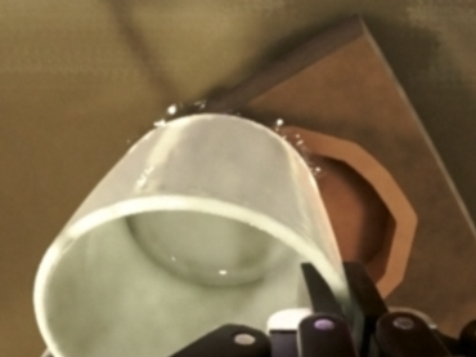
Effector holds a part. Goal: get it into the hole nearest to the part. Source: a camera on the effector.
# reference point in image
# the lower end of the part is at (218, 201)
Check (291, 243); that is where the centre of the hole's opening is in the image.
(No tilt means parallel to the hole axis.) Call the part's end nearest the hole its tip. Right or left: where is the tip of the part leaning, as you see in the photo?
left
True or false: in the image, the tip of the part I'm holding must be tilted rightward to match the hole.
True
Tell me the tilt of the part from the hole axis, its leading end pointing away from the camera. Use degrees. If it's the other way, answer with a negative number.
-2
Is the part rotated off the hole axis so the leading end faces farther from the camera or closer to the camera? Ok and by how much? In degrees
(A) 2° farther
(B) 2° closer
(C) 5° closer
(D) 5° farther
B
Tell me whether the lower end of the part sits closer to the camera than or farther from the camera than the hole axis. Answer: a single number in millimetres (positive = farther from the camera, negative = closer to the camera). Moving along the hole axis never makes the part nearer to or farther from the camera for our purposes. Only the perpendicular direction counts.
-15.2
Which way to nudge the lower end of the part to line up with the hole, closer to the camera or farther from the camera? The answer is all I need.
Farther
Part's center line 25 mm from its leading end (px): (210, 241)
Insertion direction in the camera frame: [0.14, -0.52, 0.84]
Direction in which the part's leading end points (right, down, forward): [0.07, -0.56, 0.83]
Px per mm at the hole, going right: 2.5
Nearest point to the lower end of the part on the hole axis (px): (290, 252)
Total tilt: 5°
